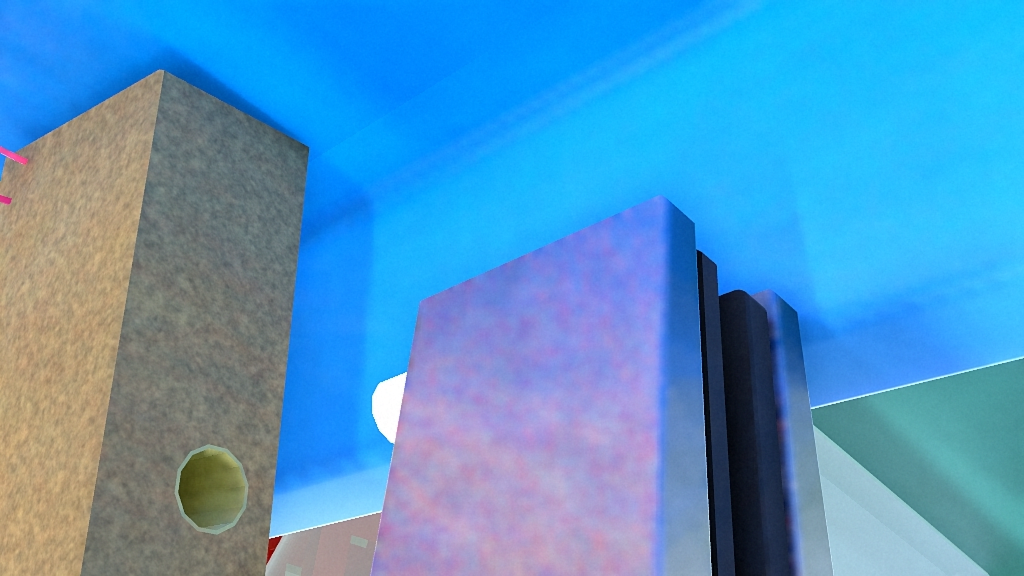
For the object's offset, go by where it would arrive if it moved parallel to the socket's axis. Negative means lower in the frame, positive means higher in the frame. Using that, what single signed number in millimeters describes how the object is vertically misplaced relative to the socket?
+4 mm
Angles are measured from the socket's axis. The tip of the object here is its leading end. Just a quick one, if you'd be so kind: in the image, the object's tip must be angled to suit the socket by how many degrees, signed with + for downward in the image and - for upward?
-6°
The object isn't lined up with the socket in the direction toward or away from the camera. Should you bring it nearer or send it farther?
Nearer
